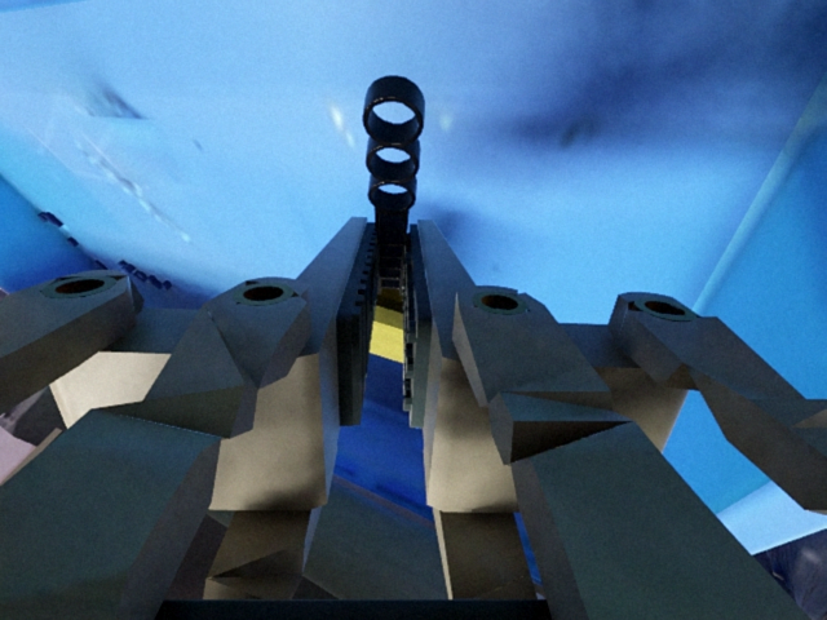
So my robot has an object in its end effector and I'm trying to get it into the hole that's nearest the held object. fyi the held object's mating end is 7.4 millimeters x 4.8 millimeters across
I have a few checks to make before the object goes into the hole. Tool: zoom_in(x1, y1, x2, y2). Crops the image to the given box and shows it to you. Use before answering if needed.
zoom_in(320, 230, 450, 360)
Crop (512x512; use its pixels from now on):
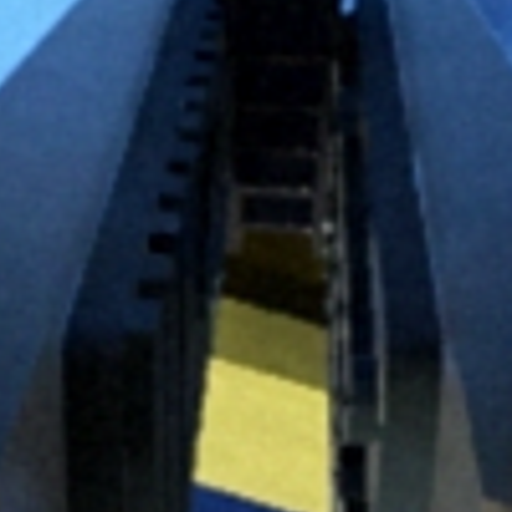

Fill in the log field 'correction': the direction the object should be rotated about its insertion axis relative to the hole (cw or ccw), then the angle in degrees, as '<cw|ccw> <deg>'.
cw 14

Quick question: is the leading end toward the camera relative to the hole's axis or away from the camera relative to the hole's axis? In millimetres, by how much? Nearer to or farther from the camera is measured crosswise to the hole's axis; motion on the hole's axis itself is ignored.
0.5 mm away

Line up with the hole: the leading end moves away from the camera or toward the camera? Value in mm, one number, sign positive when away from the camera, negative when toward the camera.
-0.5

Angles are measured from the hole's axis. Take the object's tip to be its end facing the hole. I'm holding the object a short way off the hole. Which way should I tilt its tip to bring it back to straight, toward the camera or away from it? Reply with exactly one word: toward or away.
away

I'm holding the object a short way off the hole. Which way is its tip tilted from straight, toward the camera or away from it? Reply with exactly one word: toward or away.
toward

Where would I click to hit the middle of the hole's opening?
[273, 250]

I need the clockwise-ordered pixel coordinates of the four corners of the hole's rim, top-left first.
[218, 172], [369, 218], [331, 331], [176, 283]

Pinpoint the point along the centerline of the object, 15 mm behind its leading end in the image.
[280, 133]

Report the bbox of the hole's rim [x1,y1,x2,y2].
[176, 172, 369, 331]

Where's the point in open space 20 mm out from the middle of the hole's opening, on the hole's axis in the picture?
[276, 139]

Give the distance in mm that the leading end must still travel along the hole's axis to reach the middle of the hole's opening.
3.6 mm

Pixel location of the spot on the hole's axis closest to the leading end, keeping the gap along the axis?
[274, 233]

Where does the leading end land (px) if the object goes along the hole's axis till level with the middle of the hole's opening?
[277, 245]
